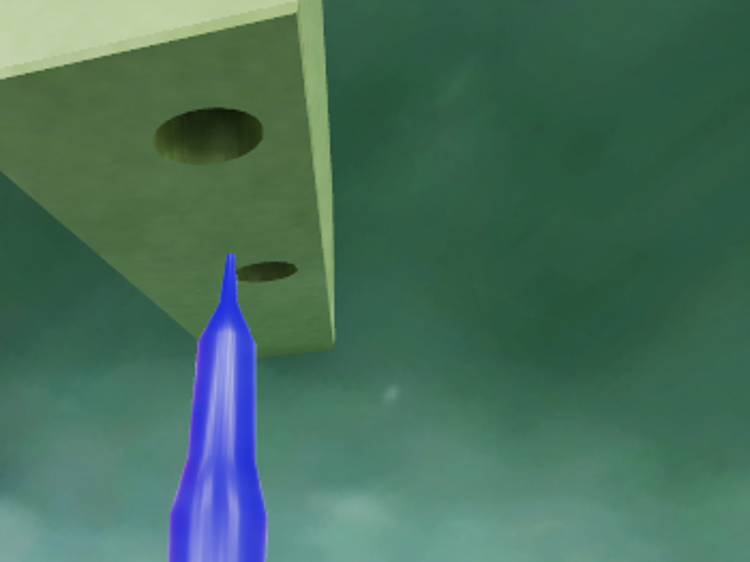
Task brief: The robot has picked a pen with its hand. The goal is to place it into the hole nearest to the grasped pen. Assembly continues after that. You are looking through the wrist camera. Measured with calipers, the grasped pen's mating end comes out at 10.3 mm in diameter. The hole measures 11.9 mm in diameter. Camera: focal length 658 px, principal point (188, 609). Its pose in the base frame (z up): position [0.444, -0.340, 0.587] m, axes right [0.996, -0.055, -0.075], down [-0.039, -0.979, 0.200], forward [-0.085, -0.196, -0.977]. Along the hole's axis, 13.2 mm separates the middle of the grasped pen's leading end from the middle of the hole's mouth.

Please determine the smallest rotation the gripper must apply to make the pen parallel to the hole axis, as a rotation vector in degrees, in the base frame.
[9, 0, 5]
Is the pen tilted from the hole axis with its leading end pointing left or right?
Right
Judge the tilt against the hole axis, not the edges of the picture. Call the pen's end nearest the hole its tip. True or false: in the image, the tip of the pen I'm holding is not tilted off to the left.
True
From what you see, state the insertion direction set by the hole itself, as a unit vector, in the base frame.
[-0.01, 1.00, 0.00]
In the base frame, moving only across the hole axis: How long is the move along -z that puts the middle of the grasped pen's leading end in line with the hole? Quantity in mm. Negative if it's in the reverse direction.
4.9
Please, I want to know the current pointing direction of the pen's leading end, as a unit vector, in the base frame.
[0.09, 0.98, -0.16]
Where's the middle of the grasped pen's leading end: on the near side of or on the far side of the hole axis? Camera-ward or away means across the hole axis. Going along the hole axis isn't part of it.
Near side
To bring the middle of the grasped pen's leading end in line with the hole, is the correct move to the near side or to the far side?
Far side
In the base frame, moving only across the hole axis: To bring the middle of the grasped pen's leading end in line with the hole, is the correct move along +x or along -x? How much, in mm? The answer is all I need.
-x, 1.9 mm
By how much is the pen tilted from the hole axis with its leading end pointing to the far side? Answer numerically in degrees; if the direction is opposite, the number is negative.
9
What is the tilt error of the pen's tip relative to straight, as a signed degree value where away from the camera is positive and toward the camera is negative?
+9°
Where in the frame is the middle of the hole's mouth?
(208, 138)
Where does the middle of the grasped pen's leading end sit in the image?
(230, 255)
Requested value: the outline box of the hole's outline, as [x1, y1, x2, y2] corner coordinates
[152, 107, 264, 164]
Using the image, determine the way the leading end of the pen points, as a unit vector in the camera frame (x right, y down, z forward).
[0.05, -1.00, -0.04]
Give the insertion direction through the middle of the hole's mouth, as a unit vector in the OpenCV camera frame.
[-0.06, -0.98, -0.20]
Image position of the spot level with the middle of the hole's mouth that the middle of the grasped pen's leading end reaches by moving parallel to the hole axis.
(224, 112)
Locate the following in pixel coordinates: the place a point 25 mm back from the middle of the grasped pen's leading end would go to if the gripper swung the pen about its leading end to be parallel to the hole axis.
(241, 499)
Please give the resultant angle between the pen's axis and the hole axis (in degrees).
11°
